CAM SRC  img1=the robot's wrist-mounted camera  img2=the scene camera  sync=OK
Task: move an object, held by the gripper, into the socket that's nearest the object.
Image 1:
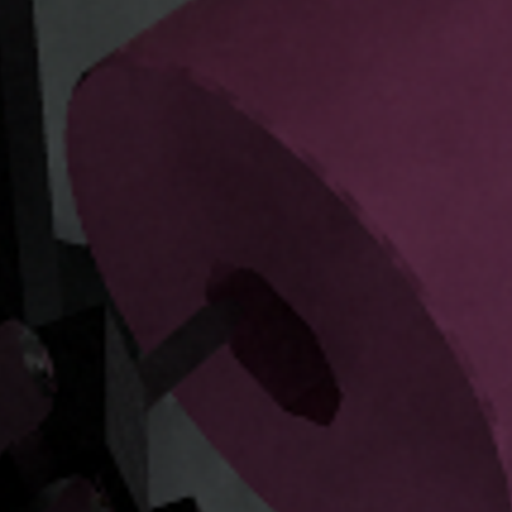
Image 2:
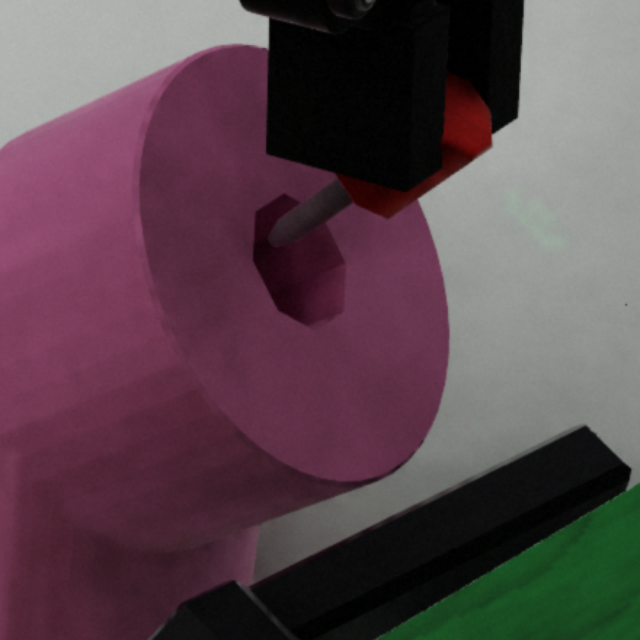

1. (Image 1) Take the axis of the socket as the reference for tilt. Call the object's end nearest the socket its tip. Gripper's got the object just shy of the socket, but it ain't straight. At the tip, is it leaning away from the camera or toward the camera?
Away
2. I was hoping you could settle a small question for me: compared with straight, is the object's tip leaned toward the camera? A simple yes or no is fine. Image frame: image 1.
No
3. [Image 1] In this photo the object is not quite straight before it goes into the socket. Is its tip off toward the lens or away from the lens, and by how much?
Away from the lens, 9°
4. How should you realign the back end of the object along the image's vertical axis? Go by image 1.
Tilt it up
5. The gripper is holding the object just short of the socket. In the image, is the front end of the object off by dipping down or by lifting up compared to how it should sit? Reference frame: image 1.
up
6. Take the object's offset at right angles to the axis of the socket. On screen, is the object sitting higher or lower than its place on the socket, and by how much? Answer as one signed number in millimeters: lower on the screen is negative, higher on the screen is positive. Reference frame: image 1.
+4 mm
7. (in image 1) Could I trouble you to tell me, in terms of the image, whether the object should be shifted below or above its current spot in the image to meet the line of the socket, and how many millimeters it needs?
Below, 4 mm
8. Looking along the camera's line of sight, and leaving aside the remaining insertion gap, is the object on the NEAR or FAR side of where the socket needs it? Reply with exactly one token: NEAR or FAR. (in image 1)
NEAR
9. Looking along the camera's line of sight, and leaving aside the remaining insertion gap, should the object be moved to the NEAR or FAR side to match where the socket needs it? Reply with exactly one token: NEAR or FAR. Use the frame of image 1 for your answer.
FAR
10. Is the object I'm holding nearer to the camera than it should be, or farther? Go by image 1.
It's nearer than it should be.
